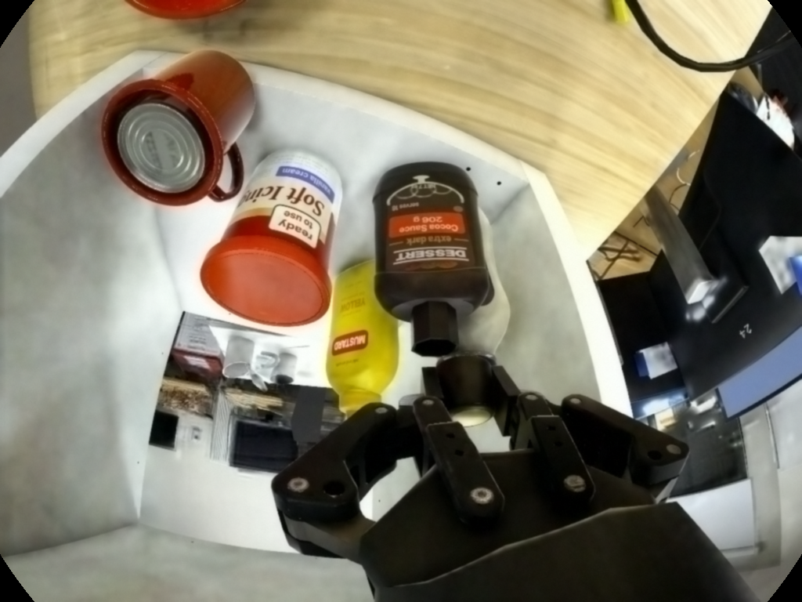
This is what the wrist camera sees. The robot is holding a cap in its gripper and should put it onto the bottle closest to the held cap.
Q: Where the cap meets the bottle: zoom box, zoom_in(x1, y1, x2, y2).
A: zoom_in(350, 290, 510, 450)
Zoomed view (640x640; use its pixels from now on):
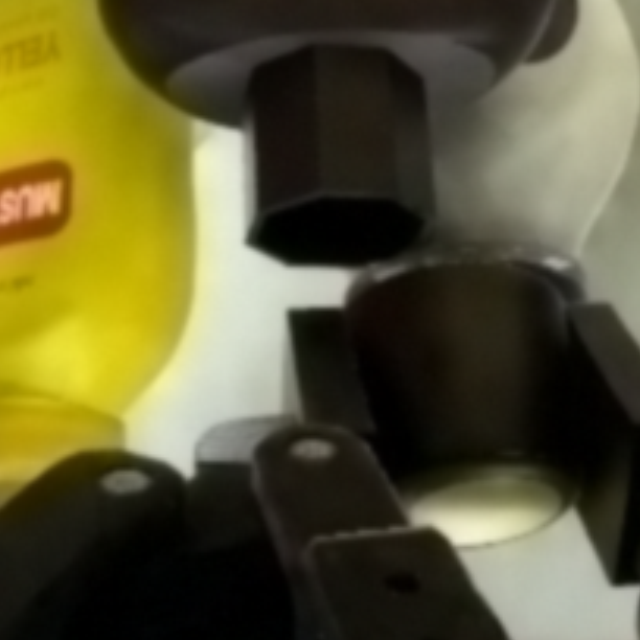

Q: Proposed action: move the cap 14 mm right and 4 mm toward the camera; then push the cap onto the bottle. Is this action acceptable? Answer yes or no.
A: No. That move goes the wrong way. Tilt the cap's rear end 13° away from the camera, pivoting on its leading end. Move the cap 14 mm left and 4 mm toward the camera. Then slide it straight on.

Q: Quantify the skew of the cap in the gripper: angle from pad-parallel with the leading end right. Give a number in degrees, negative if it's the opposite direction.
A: 0
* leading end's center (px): (447, 330)
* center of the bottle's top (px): (340, 232)
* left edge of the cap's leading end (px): (328, 342)
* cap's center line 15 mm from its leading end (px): (460, 428)
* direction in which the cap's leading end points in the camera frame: [0.00, -0.70, 0.72]

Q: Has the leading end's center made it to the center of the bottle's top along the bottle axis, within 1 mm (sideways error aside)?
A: no
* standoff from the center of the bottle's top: 14 mm
